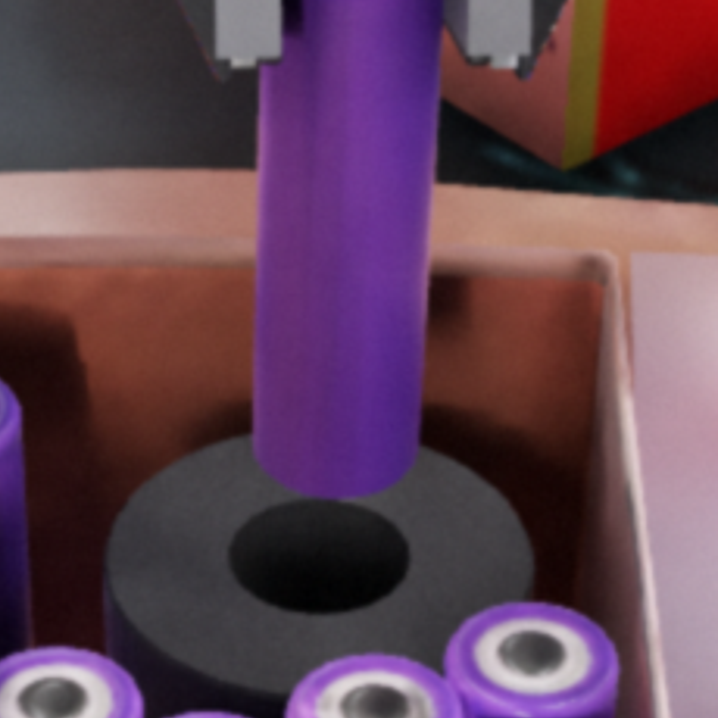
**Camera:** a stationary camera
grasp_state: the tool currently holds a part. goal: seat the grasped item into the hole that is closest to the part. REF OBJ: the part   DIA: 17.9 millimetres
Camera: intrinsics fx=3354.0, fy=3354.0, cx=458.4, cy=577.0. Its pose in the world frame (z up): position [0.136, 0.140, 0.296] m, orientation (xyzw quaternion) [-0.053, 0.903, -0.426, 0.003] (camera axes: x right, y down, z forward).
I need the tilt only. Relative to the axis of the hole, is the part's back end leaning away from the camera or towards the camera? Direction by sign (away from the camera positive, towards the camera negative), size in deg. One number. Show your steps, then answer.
If it were straight, the part would be seen about 52° from end-on
It's seen about 53° from end-on
Its back end leans 53 - 52 = 1° away from the camera, so its lower end points towards the camera
Answer: +1
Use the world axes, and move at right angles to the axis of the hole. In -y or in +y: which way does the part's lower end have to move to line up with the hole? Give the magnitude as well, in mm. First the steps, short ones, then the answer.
Move right ≈ -1.5 mm, along [-0.99, -0.12, 0.00]
Move away from the camera ≈ 4.5 mm, along [0.12, -0.99, 0.00]
y: -1.5 × -0.12 + 4.5 × -0.99 = -4.3 mm
Answer: 4.3 mm -y
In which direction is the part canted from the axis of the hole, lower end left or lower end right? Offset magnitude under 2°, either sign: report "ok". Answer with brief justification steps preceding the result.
Lower end at (335, 452)
50 mm back along its center line: (351, 52)
If it were straight, that would be at (343, 54)
The difference has a component of 7.5 px right
At about 10.05 px/mm, that's 7.5 / 10.05 = 0.7 mm
Its back end leans asin(0.7 / 50) = 1° that way, so its lower end points left
Answer: ok
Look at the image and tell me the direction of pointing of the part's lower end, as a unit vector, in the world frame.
[0.01, 0.01, -1.00]
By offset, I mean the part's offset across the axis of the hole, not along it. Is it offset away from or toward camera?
Toward
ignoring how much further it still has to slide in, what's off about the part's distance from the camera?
it's too close
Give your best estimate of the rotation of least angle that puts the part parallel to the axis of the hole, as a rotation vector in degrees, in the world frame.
[-1, 1, 0]
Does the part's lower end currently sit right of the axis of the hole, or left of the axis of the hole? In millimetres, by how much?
1.5 mm right
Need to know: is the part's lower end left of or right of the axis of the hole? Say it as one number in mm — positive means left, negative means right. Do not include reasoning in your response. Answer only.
-1.5
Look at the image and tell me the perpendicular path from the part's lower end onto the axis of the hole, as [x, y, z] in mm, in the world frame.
[2.0, -4.3, 0.0]
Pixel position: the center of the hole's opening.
(319, 555)
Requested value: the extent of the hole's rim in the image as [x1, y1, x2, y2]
[228, 499, 409, 614]
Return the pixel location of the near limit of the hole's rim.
(318, 614)
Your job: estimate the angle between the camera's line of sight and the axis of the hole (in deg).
51
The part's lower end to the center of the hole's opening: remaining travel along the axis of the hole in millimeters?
18.2 mm
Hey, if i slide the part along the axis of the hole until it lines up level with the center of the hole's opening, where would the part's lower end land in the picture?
(332, 581)
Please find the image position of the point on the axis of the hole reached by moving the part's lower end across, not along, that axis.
(321, 427)
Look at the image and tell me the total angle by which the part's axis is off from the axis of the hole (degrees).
1
